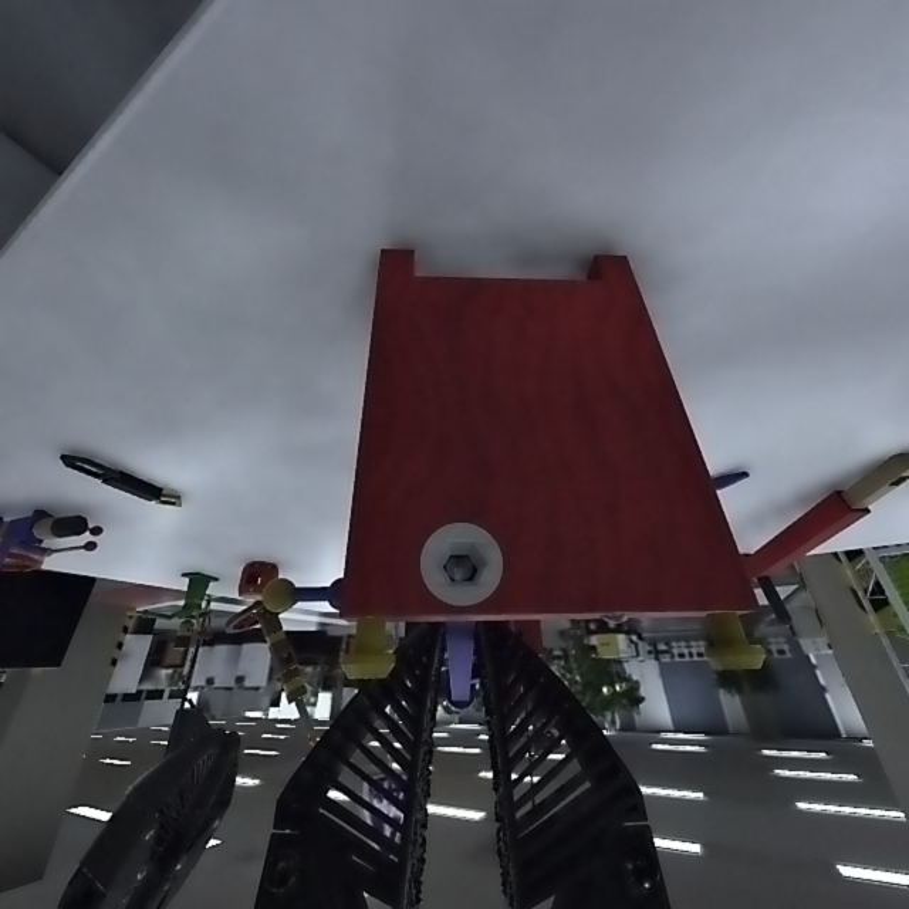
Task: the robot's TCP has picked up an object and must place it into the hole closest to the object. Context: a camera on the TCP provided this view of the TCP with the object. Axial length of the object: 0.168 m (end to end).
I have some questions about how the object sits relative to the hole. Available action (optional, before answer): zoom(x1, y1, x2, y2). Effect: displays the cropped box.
zoom(380, 470, 530, 620)
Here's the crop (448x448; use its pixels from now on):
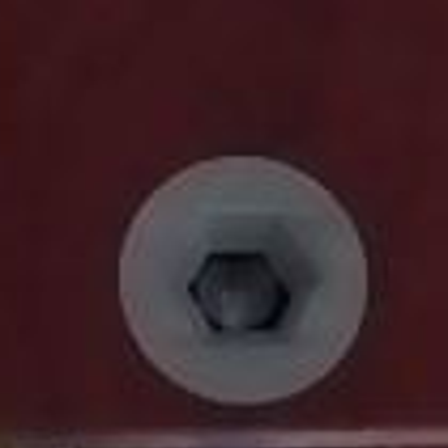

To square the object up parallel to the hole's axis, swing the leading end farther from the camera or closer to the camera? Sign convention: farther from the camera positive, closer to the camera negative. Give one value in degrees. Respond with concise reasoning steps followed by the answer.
Leading end at (236, 239)
10 mm back along its center line: (236, 301)
If it were straight, that would be at (229, 276)
The difference has a component of 23.5 px closer to the camera
At about 13.15 px/mm, that's 23.5 / 13.15 = 1.8 mm
Its rear end leans asin(1.8 / 10) = 10° that way, so its leading end points farther from the camera
Final answer: -10

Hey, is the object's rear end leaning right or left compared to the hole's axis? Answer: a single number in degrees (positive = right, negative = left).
6

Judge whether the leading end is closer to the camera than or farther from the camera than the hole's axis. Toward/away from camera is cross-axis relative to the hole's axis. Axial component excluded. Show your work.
Leading end at (236, 239), hole at (236, 303)
Gap along the axis ≈ 1.4 mm
Pushed straight in, it lands at (237, 233)
Its miss has a component of 67.8 px farther from the camera
Scale that way ≈ 14.74 px/mm
Offset = 67.8 / 14.74 = 4.6 mm
Final answer: farther

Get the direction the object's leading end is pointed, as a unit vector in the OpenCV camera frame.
[-0.01, -0.66, -0.75]
